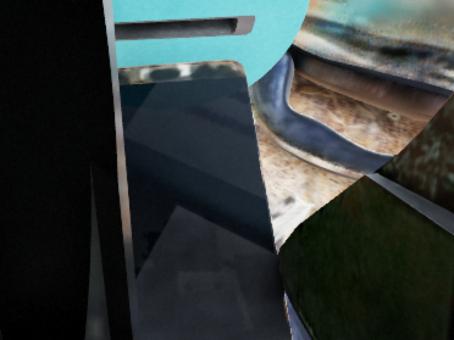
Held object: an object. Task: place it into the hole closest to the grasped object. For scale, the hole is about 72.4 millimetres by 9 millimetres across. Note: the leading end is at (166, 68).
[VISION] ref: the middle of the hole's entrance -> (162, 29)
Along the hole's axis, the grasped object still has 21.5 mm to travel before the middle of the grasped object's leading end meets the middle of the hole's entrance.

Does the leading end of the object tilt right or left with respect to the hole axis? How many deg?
left, 1 degree
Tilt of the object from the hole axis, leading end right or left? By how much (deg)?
left, 1 degree
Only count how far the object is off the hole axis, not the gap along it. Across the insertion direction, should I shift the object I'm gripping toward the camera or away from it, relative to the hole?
I should shift it toward the camera.
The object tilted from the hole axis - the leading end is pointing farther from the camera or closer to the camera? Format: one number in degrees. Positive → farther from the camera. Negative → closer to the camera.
-1
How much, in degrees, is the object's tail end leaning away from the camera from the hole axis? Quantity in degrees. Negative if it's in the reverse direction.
1
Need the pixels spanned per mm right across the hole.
2.0
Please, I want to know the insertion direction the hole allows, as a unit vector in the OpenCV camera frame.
[0.03, -0.88, 0.47]
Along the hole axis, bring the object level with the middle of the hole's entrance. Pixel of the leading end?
(166, 38)
